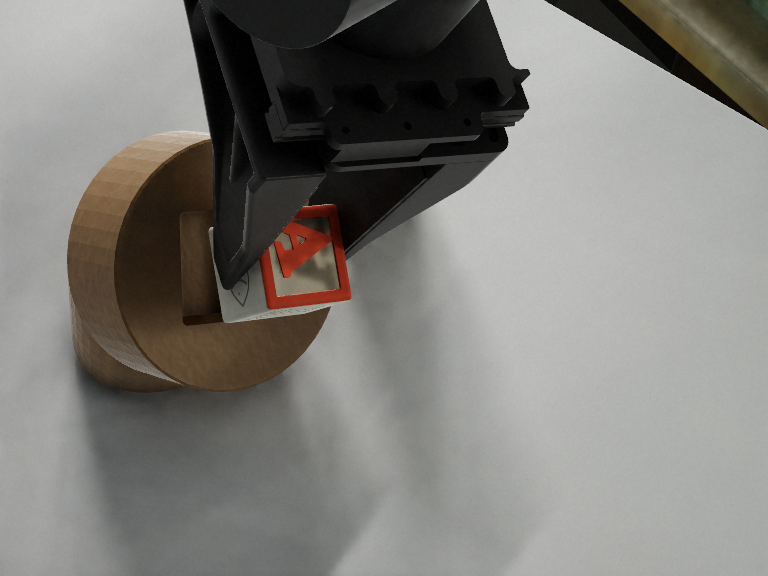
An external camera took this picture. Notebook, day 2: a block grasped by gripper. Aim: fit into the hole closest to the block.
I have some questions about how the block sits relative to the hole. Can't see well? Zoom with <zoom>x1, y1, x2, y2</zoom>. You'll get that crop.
<zoom>150, 160, 360, 370</zoom>
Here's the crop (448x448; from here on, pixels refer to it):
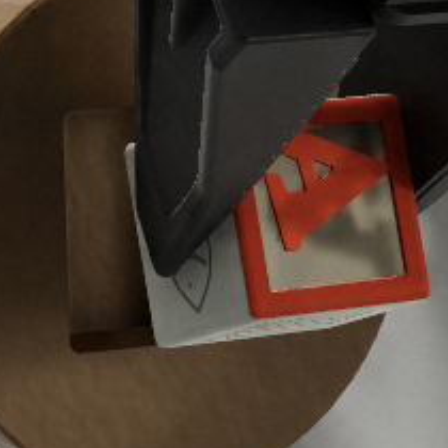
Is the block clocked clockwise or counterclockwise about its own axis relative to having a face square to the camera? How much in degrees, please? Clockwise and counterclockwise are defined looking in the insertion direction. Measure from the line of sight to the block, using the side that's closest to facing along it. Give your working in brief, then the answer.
Across its leading end, its midline runs from (210, 136) to (243, 339)
Square to the camera, that would run from (195, 139) to (258, 336)
So it's rolled about 9° clockwise
=> Clockwise, 9 degrees
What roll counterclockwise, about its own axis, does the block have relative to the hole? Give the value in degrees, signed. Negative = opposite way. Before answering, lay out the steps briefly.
Across its leading end, its midline runs from (210, 136) to (243, 339)
Matched to the hole, that would run from (211, 135) to (242, 339)
So it's rolled about 1° counterclockwise
=> 1
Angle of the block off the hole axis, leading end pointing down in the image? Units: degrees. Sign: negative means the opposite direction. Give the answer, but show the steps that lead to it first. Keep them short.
Leading end at (227, 237)
30 mm back along its center line: (326, 206)
If it were straight, that would be at (332, 259)
The difference has a component of 50.9 px up in the image
At about 7.07 px/mm, that's 50.9 / 7.07 = 7.2 mm
Its back end leans asin(7.2 / 30) = 14° that way, so its leading end points down in the image
=> 14
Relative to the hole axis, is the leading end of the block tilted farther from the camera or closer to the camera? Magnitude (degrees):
Farther, 4 degrees
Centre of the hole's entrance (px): (173, 223)
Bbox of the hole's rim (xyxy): [62, 94, 280, 356]
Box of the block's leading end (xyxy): [119, 126, 332, 351]
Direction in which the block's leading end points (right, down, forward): [-0.52, 0.14, 0.84]
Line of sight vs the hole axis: 30 degrees
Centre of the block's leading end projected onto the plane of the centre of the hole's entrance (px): (175, 226)
